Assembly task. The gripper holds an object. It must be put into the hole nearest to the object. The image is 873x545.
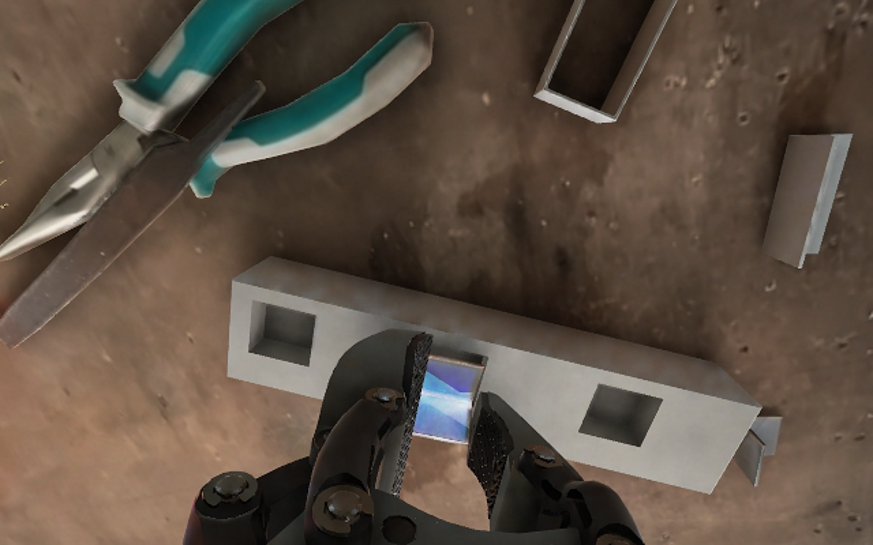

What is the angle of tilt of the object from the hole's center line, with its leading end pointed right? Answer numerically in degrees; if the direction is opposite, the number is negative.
-1
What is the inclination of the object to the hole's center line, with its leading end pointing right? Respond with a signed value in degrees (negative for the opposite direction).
-1
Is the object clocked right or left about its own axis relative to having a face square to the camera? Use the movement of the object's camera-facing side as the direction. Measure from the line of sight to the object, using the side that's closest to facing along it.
Right
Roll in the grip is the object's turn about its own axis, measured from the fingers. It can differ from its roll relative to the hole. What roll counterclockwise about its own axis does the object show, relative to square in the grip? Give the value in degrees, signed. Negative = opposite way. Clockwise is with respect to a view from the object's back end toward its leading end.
0
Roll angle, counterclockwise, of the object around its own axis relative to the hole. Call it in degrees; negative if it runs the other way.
1
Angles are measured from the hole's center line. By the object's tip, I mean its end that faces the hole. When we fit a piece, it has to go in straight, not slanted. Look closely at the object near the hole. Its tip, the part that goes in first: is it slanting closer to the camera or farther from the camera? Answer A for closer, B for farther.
A
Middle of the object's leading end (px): (448, 378)
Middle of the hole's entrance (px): (449, 374)
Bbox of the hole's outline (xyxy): [412, 341, 489, 407]
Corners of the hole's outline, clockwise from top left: (424, 341), (489, 356), (473, 407), (412, 392)
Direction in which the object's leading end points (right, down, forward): [0.08, -0.48, 0.87]
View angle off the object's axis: 43 deg
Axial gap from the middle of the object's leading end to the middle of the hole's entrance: 2.6 mm
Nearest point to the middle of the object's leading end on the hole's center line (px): (449, 378)
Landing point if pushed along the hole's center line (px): (448, 374)
